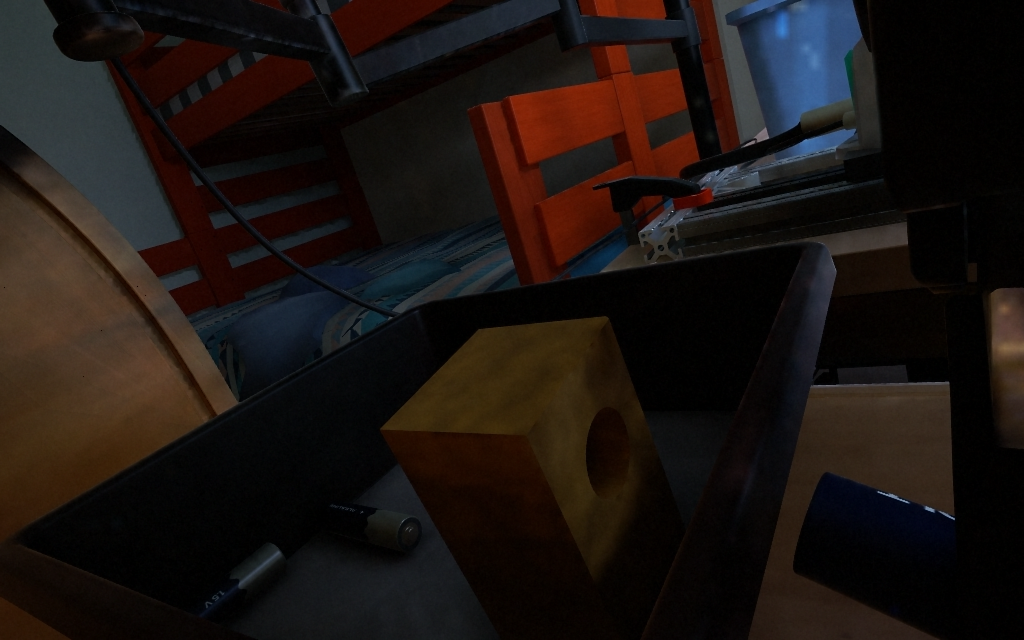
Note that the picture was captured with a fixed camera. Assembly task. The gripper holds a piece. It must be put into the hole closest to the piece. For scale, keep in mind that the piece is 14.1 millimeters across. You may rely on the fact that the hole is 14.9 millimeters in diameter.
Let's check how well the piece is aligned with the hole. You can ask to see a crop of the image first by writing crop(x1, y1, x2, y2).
crop(400, 30, 1010, 640)
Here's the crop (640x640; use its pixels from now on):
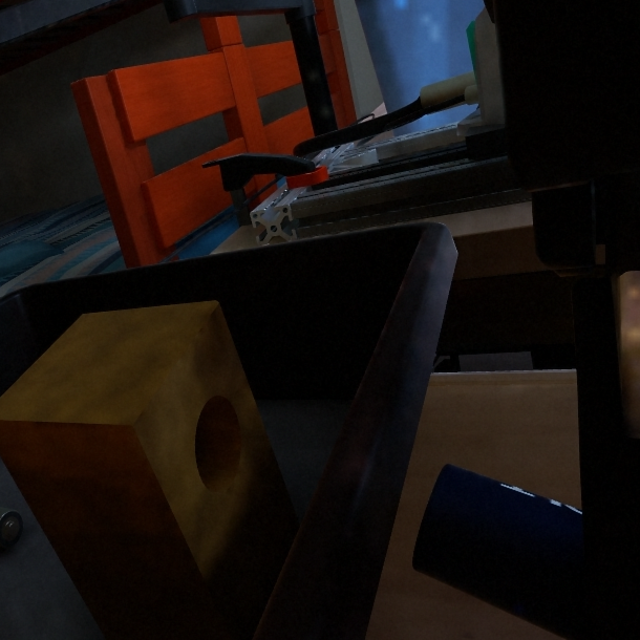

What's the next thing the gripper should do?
Swing the piece's back end 18° up in the image and 5° towards the camera, pivoting on its leading end. Move the piece 7.2 mm up in the image and 2.6 mm towards the camera. Then slide it straight in.

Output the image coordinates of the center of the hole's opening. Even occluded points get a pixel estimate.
(219, 444)

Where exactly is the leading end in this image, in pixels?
(429, 515)

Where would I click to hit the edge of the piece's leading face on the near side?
(421, 518)

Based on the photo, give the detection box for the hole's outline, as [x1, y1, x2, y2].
[194, 395, 241, 494]

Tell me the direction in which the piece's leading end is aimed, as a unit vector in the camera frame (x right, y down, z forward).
[-0.78, -0.24, 0.58]

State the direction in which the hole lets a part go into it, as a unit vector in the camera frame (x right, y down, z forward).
[-0.79, 0.09, 0.60]

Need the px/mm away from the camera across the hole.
3.1

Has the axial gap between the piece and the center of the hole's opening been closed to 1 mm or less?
No

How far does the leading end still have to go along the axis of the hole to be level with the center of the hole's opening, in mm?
28.8 mm

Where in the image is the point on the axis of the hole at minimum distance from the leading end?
(422, 455)

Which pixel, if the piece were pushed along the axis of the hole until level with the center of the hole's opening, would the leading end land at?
(225, 492)

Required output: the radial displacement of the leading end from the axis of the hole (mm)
7.7
